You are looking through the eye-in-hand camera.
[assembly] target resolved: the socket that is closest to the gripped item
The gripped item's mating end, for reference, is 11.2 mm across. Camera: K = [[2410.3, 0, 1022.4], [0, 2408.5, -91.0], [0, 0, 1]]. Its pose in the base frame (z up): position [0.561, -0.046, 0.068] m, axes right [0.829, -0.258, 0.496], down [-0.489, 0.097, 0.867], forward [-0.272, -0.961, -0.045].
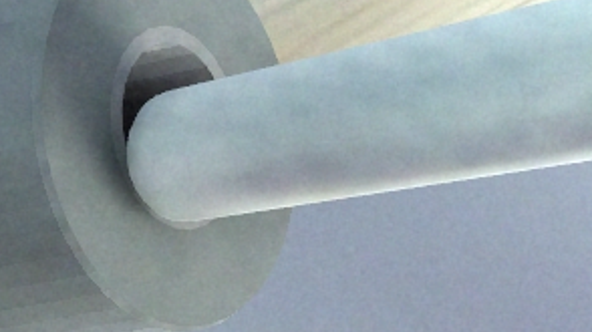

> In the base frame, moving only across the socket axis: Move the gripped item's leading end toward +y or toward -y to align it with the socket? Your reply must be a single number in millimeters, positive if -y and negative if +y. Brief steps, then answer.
Move toward the bottom of the picture ≈ -2.2 mm, along [-0.31, 0.07, 0.95]
Move away from the viewer ≈ 4.5 mm, along [-0.02, -1.00, 0.07]
y: -2.2 × 0.07 + 4.5 × -1.0 = -4.7 mm
Answer: 4.7
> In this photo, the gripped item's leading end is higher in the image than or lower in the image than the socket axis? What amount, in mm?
2.2 mm lower
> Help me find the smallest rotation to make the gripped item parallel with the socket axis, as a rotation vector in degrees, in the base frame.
[1, 0, -3]
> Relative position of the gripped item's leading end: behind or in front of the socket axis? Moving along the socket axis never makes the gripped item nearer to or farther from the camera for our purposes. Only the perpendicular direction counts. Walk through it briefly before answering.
Leading end at (162, 159), socket at (177, 127)
Gap along the axis ≈ 1.4 mm
Pushed straight in, it lands at (147, 162)
Its miss has a component of 36.4 px toward the viewer
Scale that way ≈ 8.08 px/mm
Offset = 36.4 / 8.08 = 4.5 mm
Answer: In front
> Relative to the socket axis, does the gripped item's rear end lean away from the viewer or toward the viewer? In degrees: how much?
3° toward
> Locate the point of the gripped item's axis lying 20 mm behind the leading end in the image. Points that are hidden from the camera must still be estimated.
(382, 117)
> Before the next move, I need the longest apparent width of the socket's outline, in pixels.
172
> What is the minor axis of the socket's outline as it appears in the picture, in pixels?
106
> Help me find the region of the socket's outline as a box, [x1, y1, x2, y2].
[121, 42, 230, 212]
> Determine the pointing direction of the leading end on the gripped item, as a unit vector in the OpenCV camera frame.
[-0.93, 0.19, 0.33]
